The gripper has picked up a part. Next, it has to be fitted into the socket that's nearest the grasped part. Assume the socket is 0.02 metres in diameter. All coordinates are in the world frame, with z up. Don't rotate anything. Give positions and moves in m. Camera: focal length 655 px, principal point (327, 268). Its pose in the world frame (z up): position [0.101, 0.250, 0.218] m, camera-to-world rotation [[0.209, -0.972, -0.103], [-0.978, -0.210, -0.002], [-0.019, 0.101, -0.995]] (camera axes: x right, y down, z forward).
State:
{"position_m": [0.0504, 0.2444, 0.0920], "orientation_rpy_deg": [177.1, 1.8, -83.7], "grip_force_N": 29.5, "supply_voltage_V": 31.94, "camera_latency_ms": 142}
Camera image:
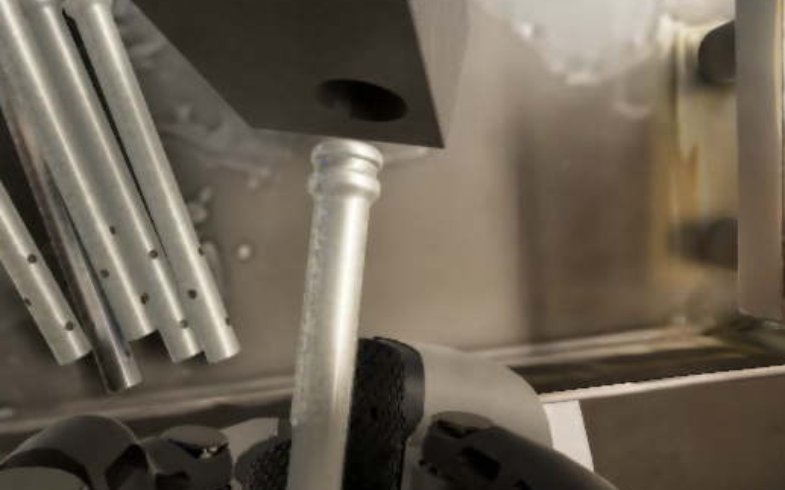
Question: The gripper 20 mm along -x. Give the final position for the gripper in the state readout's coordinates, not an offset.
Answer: [0.0304, 0.2444, 0.0920]

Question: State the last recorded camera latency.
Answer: 142 ms

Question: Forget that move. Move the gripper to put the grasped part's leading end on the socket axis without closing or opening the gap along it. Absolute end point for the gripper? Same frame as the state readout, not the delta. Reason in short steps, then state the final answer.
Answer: Now at [0.0504, 0.2444, 0.0920]
Move by [-0.0001, -0.0004, -0.0006]
x: 0.0504 - 0.0001 = 0.0503
y: 0.2444 - 0.0004 = 0.2440
z: 0.0920 - 0.0006 = 0.0914
Answer: [0.0503, 0.2440, 0.0914]
